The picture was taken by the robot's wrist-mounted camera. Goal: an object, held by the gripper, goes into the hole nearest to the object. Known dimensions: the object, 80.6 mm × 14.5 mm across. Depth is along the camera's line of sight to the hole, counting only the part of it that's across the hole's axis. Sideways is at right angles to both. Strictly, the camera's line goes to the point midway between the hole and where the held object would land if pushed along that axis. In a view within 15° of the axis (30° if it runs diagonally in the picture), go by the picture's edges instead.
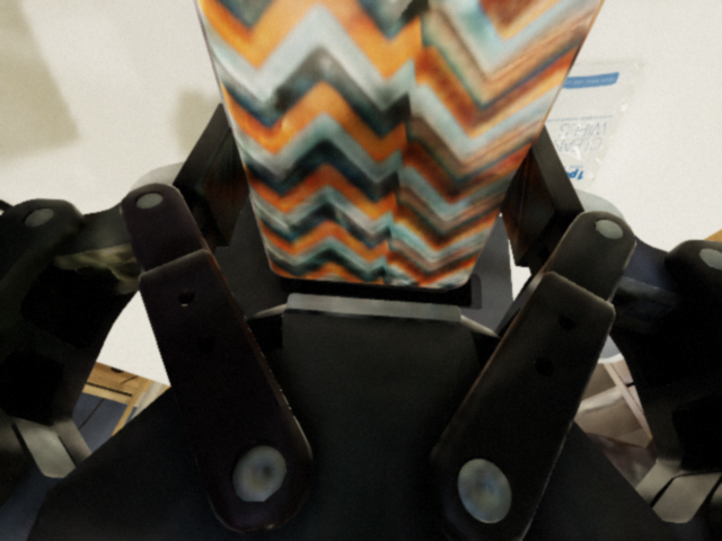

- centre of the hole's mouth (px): (383, 282)
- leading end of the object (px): (368, 271)
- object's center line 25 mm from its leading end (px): (371, 230)
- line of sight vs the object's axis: 38°
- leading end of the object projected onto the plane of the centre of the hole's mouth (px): (366, 276)

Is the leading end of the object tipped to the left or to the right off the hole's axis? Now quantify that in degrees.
10° right

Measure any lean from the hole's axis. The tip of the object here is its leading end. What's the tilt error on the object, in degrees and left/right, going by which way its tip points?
10° right

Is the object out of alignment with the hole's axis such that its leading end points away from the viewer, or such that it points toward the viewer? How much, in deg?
16° toward

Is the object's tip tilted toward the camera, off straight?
Yes.

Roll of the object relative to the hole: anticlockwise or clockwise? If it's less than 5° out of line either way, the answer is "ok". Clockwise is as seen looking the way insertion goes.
ok
